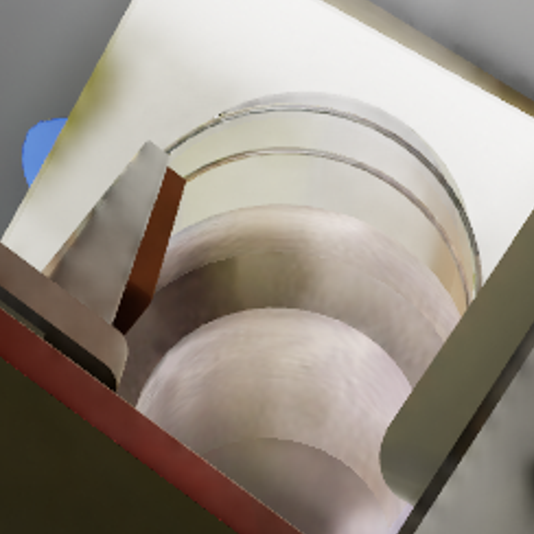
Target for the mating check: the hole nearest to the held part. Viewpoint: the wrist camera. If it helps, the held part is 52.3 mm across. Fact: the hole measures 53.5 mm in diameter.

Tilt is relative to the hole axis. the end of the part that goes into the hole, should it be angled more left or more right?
left

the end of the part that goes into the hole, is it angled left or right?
right

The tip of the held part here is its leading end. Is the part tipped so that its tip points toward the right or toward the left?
Its tip points toward the right.

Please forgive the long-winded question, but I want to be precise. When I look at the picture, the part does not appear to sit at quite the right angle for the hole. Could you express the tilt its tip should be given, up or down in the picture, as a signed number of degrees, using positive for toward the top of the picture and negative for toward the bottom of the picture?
-7.8°

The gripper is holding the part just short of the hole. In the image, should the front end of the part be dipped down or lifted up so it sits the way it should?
down

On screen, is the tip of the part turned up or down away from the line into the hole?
up

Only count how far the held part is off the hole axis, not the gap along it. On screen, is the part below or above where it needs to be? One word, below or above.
above

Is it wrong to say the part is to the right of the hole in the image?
Yes

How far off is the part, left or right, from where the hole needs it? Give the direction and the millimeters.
3.8 mm left

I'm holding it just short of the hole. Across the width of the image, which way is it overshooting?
To the left.
